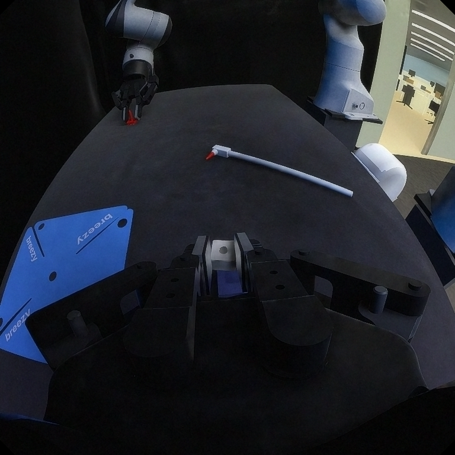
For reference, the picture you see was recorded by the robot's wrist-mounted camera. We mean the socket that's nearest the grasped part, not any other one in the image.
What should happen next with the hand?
Roll the grasped part 9° counterclockwise, as seen from its back end. Move the grasped part 7.6 mm right and 4.6 mm away from the camera. Then guide it straight in.

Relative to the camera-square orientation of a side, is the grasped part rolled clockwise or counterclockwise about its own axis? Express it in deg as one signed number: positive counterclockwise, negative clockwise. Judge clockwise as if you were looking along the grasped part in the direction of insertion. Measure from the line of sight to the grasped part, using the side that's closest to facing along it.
-10

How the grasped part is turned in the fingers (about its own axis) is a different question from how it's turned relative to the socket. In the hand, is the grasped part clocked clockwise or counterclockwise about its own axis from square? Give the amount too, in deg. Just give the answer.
9° clockwise
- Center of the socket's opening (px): [235, 272]
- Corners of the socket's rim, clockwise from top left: [223, 264], [244, 262], [247, 281], [225, 283]
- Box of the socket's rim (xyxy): [223, 262, 247, 283]
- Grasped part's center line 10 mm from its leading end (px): [223, 251]
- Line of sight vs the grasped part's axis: 33°
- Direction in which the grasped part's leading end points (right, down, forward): [0.04, 0.66, 0.75]
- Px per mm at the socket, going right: 1.3
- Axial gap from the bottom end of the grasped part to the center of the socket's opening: 27.4 mm
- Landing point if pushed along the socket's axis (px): [225, 278]
